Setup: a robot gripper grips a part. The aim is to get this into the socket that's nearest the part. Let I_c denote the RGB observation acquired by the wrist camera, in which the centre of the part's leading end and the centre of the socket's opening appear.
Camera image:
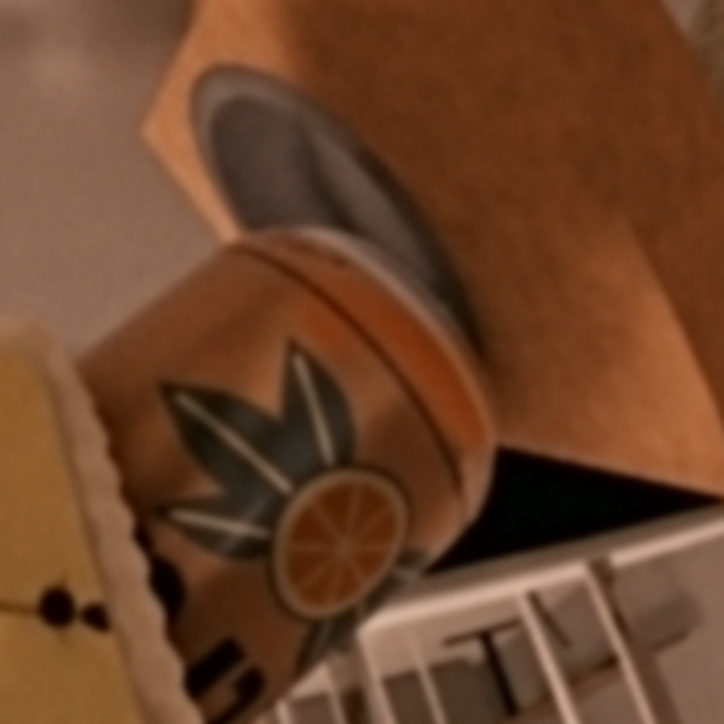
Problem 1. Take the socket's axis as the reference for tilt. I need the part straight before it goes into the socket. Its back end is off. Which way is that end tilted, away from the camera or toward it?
Toward the camera.
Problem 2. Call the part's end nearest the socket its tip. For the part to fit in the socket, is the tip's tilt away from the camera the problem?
Yes
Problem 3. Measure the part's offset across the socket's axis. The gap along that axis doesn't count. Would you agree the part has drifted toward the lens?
Yes
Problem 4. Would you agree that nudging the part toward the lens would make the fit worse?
Yes
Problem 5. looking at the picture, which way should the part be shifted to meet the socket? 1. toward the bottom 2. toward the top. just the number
2
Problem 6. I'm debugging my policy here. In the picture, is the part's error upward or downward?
Downward
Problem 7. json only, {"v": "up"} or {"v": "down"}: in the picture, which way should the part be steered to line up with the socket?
{"v": "up"}
